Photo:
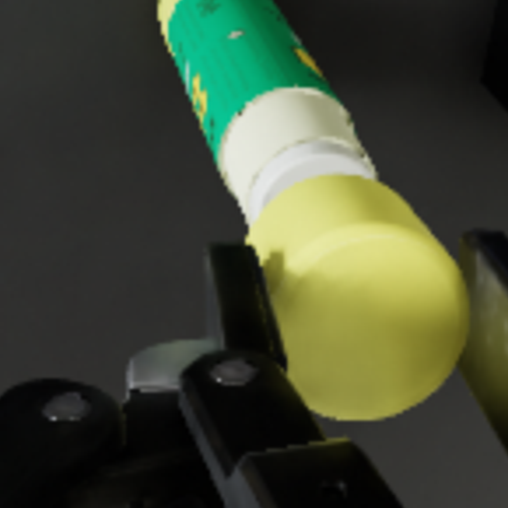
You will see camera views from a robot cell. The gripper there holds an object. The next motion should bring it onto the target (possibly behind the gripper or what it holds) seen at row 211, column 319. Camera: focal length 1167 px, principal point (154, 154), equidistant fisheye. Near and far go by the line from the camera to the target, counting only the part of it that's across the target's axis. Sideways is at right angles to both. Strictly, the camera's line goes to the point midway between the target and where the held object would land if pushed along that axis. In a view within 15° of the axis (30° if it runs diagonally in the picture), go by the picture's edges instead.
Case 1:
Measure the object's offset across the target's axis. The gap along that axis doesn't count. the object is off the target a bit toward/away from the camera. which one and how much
toward, 11 mm
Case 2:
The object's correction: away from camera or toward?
Away from the camera.
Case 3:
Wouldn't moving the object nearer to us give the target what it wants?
No
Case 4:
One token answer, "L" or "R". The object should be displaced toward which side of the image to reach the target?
R
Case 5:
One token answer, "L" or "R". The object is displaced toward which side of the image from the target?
L
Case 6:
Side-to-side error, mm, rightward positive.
-2 mm
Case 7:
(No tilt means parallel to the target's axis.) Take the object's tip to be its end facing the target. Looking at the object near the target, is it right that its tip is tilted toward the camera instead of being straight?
No
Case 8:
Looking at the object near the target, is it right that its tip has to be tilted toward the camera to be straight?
Yes
